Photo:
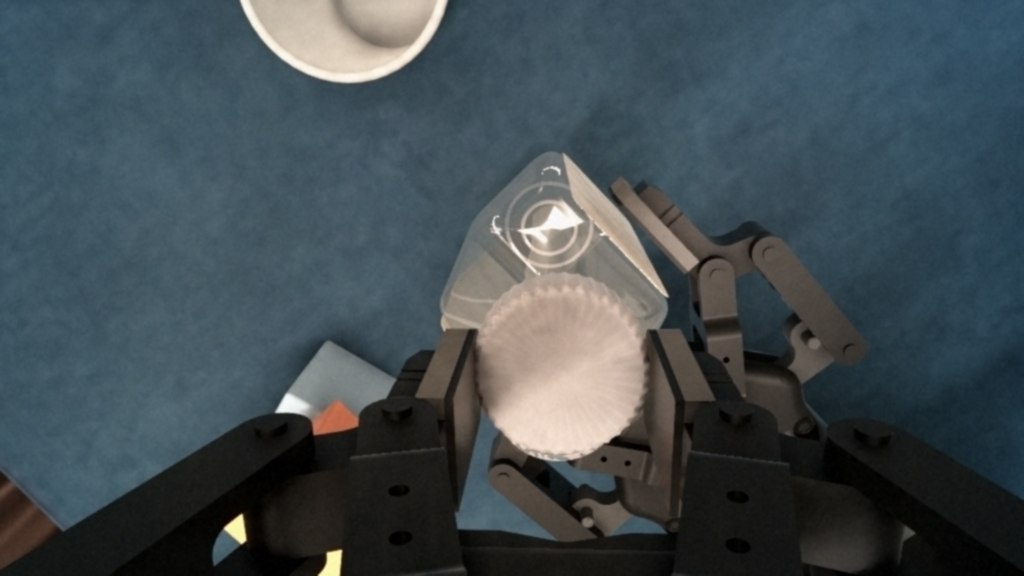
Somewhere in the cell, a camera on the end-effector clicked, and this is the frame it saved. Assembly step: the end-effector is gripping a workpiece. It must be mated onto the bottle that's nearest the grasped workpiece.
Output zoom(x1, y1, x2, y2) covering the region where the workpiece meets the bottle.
zoom(280, 70, 780, 570)
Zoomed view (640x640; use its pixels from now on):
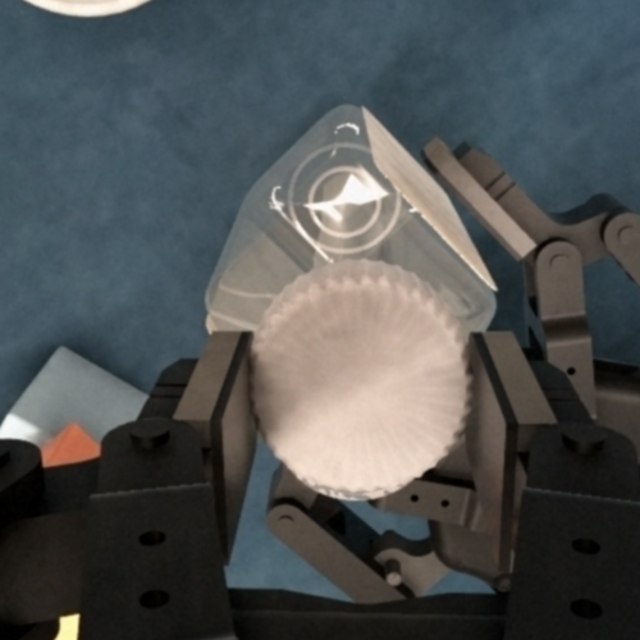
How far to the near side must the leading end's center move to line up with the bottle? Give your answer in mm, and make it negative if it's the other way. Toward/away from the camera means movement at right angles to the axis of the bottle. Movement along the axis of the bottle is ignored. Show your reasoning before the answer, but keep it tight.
Leading end at (358, 362), bottle at (355, 429)
Gap along the axis ≈ 9.5 mm
Pushed straight on, it lands at (357, 342)
Its miss has a component of 87.3 px to the near side
Scale that way ≈ 4.98 px/mm
Offset = 87.3 / 4.98 = 17.5 mm
=> -17.5
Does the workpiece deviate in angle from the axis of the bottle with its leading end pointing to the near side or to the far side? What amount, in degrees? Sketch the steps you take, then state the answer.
Leading end at (358, 362)
10 mm back along its center line: (358, 380)
If it were straight, that would be at (359, 386)
The difference has a component of 5.6 px to the near side
At about 5.69 px/mm, that's 5.6 / 5.69 = 1.0 mm
Its back end leans asin(1.0 / 10) = 6° that way, so its leading end points to the far side
=> 6° to the far side
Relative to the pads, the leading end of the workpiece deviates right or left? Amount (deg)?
0°
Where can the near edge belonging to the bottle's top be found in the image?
(352, 354)
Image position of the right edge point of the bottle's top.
(437, 426)
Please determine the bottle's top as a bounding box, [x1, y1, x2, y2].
[275, 355, 436, 499]
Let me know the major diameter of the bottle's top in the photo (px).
162
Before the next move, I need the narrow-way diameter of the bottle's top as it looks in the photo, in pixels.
144
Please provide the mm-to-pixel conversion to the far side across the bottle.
4.8
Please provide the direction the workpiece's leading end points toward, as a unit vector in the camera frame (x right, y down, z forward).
[0.06, -0.21, 0.98]
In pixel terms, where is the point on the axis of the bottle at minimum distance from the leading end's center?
(356, 454)
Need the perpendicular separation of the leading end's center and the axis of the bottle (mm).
17.6
